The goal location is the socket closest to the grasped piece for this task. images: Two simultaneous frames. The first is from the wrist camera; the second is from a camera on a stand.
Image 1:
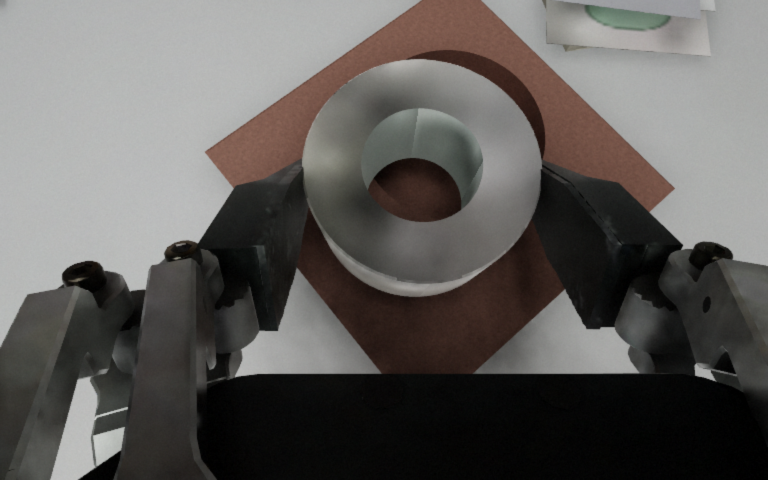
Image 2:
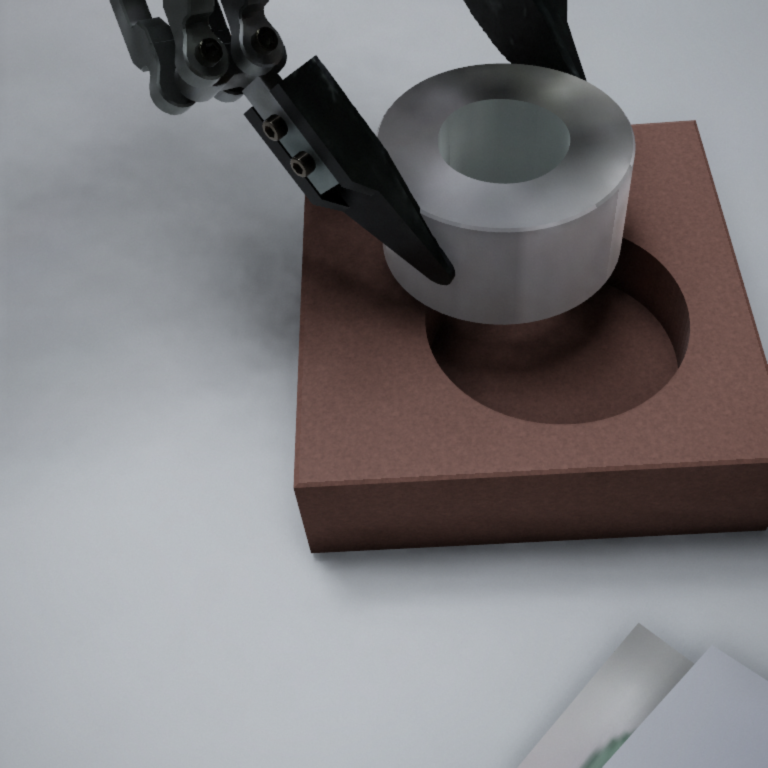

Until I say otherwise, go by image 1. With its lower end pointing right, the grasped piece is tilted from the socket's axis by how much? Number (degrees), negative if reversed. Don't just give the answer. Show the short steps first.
Lower end at [413, 202]
30 mm back along its center line: [421, 167]
If it were straight, that would be at [423, 166]
The difference has a component of 2.0 px left
At about 3.76 px/mm, that's 2.0 / 3.76 = 0.5 mm
Its upper end leans asin(0.5 / 30) = 1° that way, so its lower end points right
Answer: 1
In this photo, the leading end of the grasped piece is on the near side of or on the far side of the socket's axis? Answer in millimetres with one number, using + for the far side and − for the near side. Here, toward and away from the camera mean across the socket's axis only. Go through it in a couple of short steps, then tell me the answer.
Image 1: lower end at [413, 202], socket at [452, 131]
Image 2: lower end at [500, 236], socket at [556, 316]
Let g be the gap along the axis, d the offset away from image 1's camera, and s the offset to the right in image 1
s ≈ -4.9 mm
In image 1 it looks -25.7 mm out along the axis: 0.49 g + 0.87 d + 0.03 s = -25.7
In image 2 it looks 20.0 mm out along the axis: 0.65 g - 0.57 d - 0.51 s = 20.0
Solving: g = 0.8 mm, d = -29.8 mm
Answer: -29.8
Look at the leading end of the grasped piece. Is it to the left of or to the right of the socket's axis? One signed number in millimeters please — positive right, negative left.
-4.9
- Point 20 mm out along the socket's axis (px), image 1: [463, 99]
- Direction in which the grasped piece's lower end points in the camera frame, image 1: [0.00, 0.23, 0.97]
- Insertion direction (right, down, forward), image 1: [-0.02, 0.24, 0.97]
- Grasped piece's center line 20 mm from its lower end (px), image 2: [502, 179]
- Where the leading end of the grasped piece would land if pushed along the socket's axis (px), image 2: [500, 239]
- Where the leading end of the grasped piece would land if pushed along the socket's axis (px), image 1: [413, 203]
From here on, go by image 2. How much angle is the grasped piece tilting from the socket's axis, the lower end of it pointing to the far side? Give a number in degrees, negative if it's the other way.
-1
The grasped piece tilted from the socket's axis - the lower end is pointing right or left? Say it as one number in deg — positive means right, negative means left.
0
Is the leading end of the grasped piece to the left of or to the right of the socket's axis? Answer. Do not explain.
Left
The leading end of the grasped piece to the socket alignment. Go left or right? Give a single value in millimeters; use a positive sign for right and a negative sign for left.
15.1
